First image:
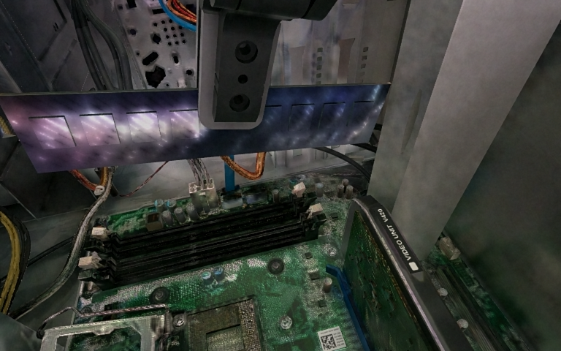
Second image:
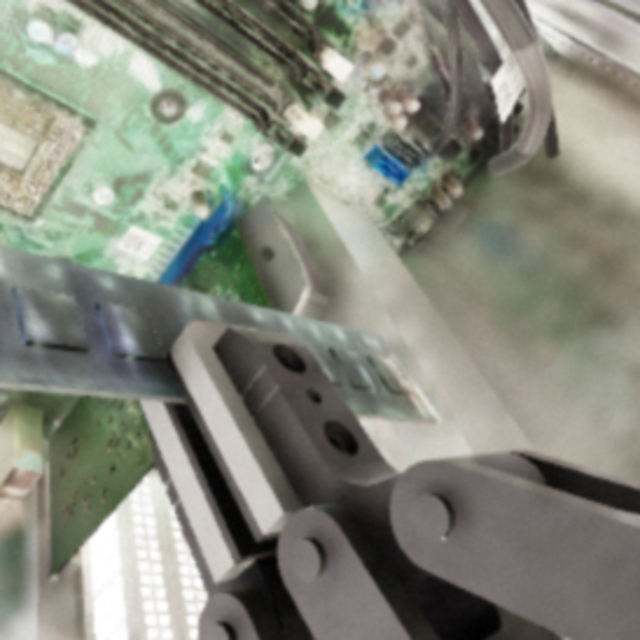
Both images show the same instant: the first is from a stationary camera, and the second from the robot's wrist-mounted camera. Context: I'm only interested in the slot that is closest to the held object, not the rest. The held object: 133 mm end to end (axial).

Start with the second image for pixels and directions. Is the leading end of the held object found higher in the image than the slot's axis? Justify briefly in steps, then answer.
Leading end at [408, 377], slot at [386, 434]
Gap along the axis ≈ 5.0 mm
Pushed straight in, it lands at [420, 382]
Its miss has a component of 60.0 px toward the top of the picture
Scale that way ≈ 3.76 px/mm
Offset = 60.0 / 3.76 = 16.0 mm
So: Yes
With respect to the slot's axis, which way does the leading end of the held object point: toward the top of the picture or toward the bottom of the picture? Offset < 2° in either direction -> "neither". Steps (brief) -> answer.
Leading end at [408, 377]
50 mm back along its center line: [266, 353]
If it were straight, that would be at [260, 316]
The difference has a component of 33.6 px toward the bottom of the picture
At about 4.8 px/mm, that's 33.6 / 4.8 = 7.0 mm
Its back end leans asin(7.0 / 50) = 8° that way, so its leading end points toward the top of the picture
So: Up
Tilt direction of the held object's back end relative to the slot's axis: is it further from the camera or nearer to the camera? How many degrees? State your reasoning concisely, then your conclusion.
If it were straight, the held object would be seen about 42° from end-on
It's seen about 36° from end-on
Its back end leans 42 - 36 = 6° nearer to the camera, so its leading end points further from the camera
So: Nearer, 6°
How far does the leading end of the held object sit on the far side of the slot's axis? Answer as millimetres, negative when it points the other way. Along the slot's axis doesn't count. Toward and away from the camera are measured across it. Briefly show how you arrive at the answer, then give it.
The second image: leading end at [408, 377], slot at [386, 434]
The first image: leading end at [378, 114], slot at [410, 124]
Let g be the gap along the axis, d the offset away from the second image's camera, and s the offset downward in the second image
s ≈ -15.9 mm
In the second image it looks -1.3 mm out along the axis: 0.67 g + 0.74 d + 0.05 s = -1.3
In the first image it looks -7.2 mm across the axis (down is positive): 0.99 d + 0.13 s = -7.2
Solving: g = 5.0 mm, d = -5.2 mm
So: -5.2
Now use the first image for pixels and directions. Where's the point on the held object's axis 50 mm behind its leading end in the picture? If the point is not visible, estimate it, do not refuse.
[270, 121]
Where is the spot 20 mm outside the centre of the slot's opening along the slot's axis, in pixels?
[363, 133]
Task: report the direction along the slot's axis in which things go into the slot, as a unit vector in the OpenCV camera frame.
[0.97, -0.20, 0.14]
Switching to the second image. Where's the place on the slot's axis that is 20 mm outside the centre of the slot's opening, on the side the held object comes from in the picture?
[334, 417]
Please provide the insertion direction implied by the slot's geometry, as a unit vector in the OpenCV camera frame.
[0.71, 0.34, 0.61]
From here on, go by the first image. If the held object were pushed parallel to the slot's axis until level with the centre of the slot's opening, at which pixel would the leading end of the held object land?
[388, 112]
